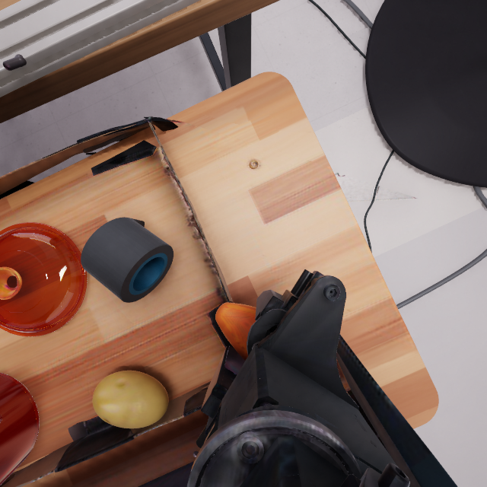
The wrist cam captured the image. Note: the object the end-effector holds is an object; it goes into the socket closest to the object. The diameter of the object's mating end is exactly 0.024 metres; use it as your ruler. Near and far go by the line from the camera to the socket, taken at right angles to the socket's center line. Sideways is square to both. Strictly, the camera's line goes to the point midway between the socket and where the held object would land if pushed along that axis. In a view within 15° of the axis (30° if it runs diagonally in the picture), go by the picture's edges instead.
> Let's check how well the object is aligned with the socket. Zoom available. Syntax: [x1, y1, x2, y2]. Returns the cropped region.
[110, 200, 280, 370]
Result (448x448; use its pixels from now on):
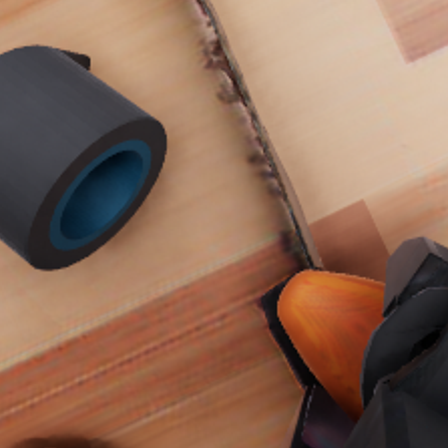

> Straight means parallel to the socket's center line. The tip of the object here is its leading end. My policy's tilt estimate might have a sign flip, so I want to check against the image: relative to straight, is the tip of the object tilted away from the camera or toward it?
The tip is tilted toward the camera.
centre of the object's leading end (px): x=284, y=287
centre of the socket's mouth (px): x=103, y=195
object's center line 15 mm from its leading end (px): x=339, y=323
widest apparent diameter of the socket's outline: 112 px
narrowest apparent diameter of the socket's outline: 48 px
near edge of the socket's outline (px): x=82, y=180
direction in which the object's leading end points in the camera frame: [-0.83, -0.55, 0.02]
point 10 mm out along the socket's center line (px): x=133, y=218
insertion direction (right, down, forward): [-0.81, -0.53, 0.24]
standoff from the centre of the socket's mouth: 49.9 mm
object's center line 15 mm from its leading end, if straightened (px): x=337, y=326
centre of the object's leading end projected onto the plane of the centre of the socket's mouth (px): x=124, y=168
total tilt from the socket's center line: 13°
